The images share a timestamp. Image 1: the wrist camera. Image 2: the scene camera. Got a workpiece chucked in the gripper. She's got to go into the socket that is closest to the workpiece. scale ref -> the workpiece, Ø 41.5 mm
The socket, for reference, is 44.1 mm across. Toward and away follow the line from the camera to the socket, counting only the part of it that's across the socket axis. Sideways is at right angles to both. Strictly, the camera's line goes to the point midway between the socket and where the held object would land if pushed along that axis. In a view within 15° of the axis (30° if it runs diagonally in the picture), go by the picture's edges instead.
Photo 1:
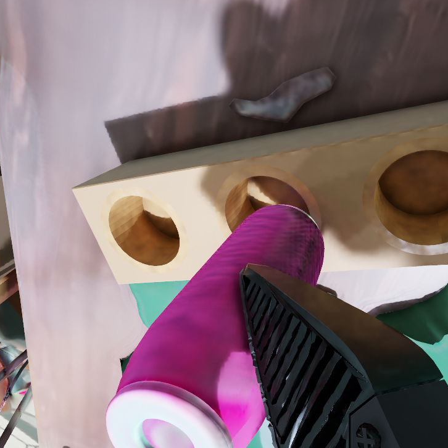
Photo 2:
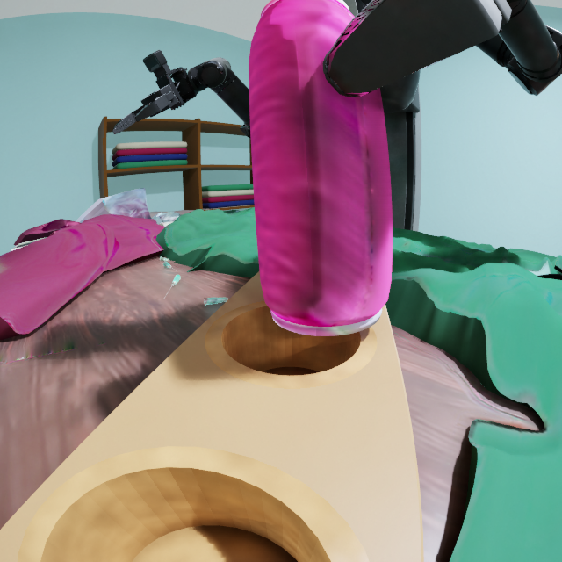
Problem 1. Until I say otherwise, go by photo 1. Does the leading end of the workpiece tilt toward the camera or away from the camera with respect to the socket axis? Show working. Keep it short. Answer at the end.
Leading end at (285, 239)
50 mm back along its center line: (249, 300)
If it were straight, that would be at (246, 308)
The difference has a component of 8.0 px toward the camera
At about 2.05 px/mm, that's 8.0 / 2.05 = 3.9 mm
Its tail end leans asin(3.9 / 50) = 4° that way, so its leading end points away from the camera
So: away
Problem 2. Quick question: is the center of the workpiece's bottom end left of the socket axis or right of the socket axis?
right
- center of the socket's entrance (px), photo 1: (266, 218)
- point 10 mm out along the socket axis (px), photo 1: (259, 227)
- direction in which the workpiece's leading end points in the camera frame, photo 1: [0.22, -0.34, 0.92]
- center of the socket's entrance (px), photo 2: (291, 332)
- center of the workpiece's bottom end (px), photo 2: (326, 311)
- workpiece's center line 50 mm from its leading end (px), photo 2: (320, 154)
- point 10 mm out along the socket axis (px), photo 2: (291, 303)
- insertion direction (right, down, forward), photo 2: [0.01, 0.95, 0.33]
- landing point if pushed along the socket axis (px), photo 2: (325, 323)
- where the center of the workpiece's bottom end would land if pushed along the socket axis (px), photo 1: (287, 235)
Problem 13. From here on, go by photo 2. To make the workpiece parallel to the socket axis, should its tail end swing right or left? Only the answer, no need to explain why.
right
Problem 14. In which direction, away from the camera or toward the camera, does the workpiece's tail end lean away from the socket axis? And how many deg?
away, 3°
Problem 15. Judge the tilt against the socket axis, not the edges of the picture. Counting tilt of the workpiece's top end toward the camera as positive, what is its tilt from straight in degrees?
-3°
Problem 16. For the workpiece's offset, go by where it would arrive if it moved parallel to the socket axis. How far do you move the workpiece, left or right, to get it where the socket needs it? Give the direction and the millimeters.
11.2 mm left
